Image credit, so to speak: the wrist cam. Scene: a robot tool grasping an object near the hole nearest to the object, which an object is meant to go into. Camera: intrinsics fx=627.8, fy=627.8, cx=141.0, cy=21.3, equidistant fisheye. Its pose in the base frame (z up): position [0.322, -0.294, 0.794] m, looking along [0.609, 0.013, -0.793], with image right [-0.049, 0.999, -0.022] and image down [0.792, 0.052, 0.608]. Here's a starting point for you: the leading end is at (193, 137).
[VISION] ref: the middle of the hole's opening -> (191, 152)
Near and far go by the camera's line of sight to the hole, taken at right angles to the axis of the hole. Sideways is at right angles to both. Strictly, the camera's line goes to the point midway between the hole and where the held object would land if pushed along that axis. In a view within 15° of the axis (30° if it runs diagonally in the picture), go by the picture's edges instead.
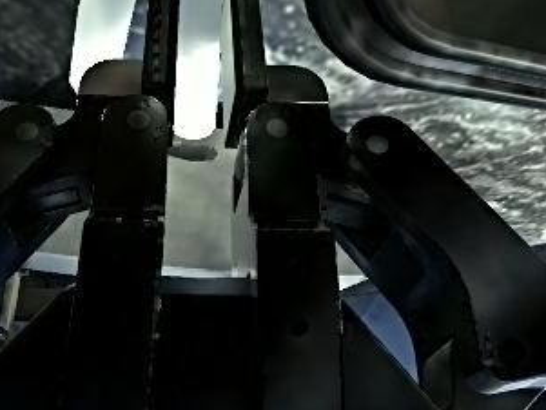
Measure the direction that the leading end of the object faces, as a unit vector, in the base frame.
[0.99, 0.09, -0.10]
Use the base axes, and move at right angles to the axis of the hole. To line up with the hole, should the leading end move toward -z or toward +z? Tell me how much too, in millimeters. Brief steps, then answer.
Move to the right ≈ 1.7 mm, along [0.24, 0.88, 0.41]
Move further from the camera ≈ 0.4 mm, along [-0.25, 0.46, -0.85]
z: 1.7 × 0.41 + 0.4 × -0.85 = 0.4 mm
Answer: +z, 0.4 mm
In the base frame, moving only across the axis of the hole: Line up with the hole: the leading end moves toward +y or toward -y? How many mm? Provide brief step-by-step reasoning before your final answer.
Move to the right ≈ 1.7 mm, along [0.24, 0.88, 0.41]
Move further from the camera ≈ 0.4 mm, along [-0.25, 0.46, -0.85]
y: 1.7 × 0.88 + 0.4 × 0.46 = 1.7 mm
Answer: +y, 1.7 mm
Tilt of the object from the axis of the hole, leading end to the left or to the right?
Right
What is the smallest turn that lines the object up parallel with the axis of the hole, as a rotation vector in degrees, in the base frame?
[-2, 14, -11]
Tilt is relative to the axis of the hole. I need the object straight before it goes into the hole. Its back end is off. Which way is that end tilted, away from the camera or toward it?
Away from the camera.
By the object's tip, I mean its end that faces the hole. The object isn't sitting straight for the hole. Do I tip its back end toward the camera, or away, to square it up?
Toward
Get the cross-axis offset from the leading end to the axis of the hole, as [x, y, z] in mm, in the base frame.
[0.3, 1.7, 0.4]
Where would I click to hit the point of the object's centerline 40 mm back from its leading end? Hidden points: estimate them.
(195, 42)
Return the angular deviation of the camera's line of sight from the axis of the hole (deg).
25 deg
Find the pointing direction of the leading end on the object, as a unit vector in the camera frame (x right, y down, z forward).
[0.04, 0.73, 0.68]
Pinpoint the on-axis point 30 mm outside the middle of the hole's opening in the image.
(214, 112)
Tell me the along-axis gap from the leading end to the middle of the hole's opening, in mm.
10.7 mm
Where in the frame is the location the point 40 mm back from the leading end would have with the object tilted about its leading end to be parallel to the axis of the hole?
(228, 74)
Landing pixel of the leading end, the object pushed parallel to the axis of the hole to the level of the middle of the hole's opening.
(185, 150)
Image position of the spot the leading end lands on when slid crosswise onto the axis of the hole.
(198, 139)
